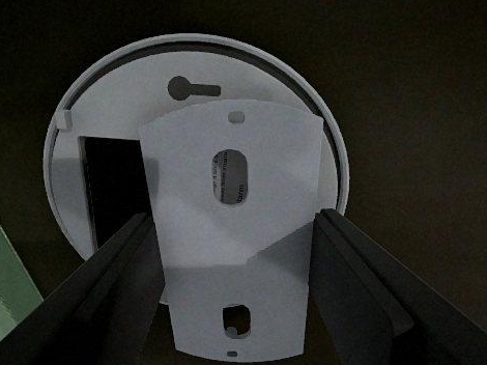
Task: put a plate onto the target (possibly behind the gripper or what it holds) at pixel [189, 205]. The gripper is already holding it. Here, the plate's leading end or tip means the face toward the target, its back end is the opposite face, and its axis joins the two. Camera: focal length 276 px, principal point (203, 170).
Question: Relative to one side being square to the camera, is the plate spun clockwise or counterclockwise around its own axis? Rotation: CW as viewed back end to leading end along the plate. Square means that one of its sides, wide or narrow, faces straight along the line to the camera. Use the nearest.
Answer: Clockwise
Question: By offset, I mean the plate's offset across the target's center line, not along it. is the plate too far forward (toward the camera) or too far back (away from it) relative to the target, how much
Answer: too far back, 6.7 mm
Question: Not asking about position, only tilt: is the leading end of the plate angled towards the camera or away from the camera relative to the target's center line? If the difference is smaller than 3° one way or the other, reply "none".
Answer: none
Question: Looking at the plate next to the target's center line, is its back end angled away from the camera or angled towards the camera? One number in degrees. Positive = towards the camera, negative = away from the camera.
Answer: +1
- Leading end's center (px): (233, 247)
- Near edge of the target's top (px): (197, 50)
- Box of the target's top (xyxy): [49, 54, 337, 306]
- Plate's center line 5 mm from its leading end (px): (233, 258)
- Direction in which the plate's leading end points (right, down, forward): [0.08, -0.39, 0.92]
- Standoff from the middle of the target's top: 1.04 cm
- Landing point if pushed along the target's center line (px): (232, 227)
